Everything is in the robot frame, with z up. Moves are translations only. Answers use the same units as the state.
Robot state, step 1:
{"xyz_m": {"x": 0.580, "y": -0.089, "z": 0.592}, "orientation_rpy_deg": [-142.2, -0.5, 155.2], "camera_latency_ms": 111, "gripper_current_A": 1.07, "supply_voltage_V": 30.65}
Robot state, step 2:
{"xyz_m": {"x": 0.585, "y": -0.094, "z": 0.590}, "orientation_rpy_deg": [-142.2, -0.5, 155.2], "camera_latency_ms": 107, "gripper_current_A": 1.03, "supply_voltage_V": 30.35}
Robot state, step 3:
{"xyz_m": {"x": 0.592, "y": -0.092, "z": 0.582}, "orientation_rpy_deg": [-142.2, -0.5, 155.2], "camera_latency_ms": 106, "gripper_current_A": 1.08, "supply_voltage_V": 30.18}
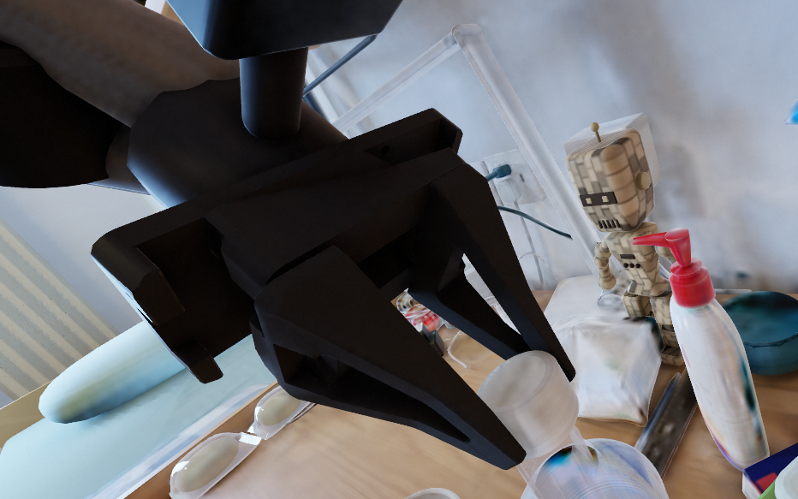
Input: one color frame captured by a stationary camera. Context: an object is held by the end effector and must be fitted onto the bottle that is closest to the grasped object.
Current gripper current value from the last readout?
1.08 A
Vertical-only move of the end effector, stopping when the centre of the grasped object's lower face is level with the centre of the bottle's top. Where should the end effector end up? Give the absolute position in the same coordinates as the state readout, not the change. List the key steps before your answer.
Now at {"x": 0.592, "y": -0.092, "z": 0.582}
Move by {"x": 0.000, "y": 0.000, "z": -0.008}
x: 0.592 + 0.000 = 0.592
y: -0.092 + 0.000 = -0.092
z: 0.582 - 0.008 = 0.574
So: {"x": 0.592, "y": -0.092, "z": 0.574}
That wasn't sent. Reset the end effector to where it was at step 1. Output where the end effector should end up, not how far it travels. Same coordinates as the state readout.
{"x": 0.580, "y": -0.089, "z": 0.592}
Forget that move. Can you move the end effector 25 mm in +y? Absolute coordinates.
{"x": 0.592, "y": -0.067, "z": 0.582}
